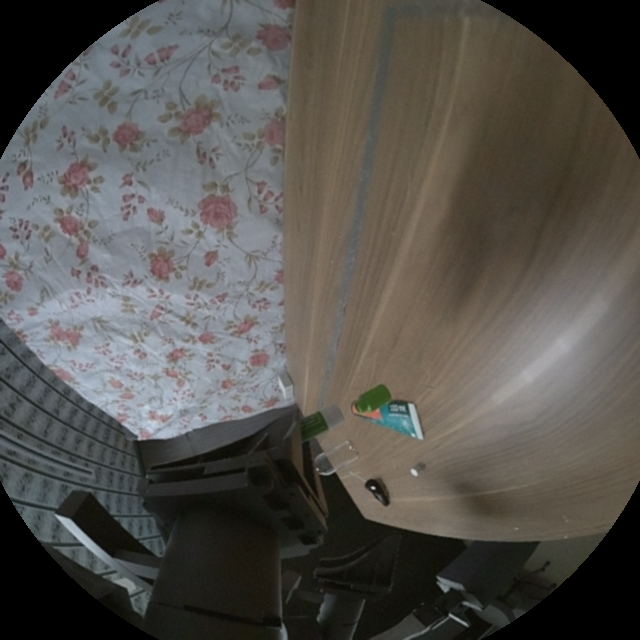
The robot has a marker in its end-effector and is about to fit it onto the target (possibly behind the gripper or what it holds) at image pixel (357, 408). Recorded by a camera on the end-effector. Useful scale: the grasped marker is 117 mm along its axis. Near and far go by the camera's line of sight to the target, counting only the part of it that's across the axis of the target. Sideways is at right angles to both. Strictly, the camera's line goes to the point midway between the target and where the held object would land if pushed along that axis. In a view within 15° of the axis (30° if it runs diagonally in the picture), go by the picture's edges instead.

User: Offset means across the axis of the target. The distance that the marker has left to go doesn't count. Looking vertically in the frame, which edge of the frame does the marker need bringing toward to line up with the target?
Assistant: The bottom edge
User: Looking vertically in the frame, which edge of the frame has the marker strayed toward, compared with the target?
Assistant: The top edge
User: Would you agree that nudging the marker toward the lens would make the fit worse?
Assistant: No
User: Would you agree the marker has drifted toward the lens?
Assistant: No
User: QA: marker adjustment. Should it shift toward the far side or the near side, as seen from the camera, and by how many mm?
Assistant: Near side, 6 mm
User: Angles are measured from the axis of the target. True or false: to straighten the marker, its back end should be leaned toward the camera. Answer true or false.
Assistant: true
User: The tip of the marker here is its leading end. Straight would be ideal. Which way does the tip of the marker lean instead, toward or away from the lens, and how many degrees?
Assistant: Toward the lens, 6.4°
